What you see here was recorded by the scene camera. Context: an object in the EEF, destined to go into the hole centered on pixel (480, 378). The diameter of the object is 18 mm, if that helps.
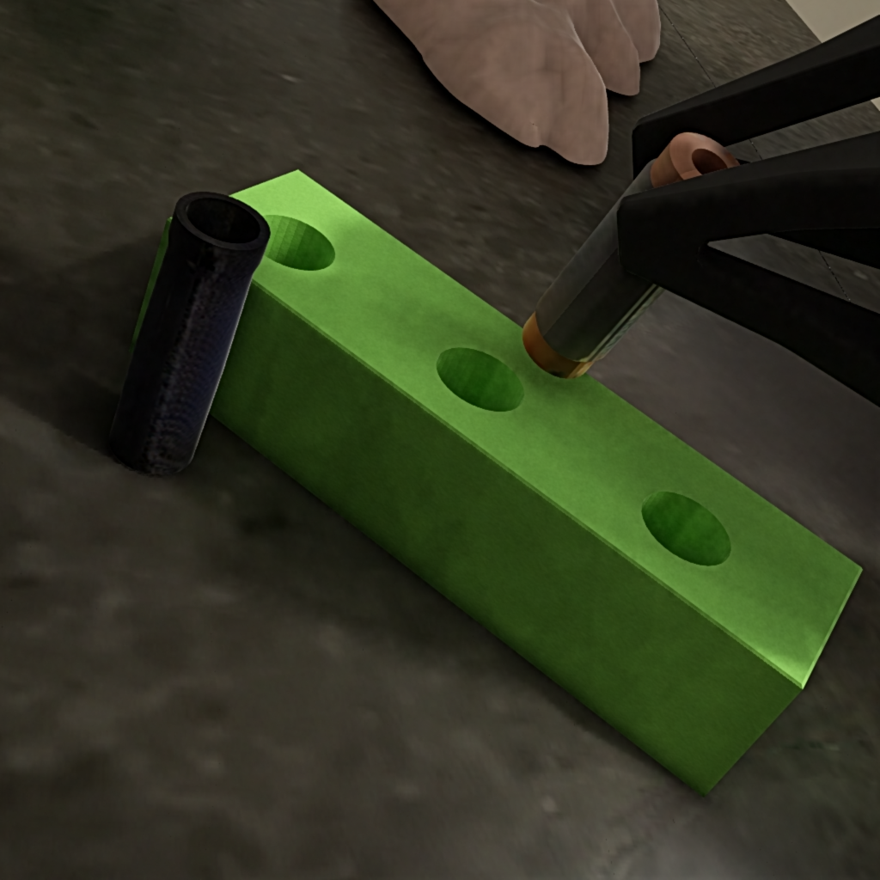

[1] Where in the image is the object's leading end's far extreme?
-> (568, 325)
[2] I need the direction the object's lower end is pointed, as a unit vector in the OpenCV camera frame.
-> [-0.41, 0.51, 0.76]
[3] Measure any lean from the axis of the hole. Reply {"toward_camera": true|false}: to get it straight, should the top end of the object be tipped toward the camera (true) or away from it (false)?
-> {"toward_camera": false}
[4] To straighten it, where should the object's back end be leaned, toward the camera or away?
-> It should be leaned away from the camera.
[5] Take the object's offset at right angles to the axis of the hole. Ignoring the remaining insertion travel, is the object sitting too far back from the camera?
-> Yes.
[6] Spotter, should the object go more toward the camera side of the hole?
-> Yes
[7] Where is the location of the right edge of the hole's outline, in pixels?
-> (522, 401)
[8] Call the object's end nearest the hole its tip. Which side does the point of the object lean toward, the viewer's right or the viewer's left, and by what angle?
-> The viewer's left, 8°
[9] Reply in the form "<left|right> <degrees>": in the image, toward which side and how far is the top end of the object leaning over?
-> right 8
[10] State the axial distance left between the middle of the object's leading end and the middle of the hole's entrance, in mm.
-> 6.0 mm
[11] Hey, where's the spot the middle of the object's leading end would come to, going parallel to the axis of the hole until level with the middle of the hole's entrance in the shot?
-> (543, 368)
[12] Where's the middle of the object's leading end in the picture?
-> (555, 347)
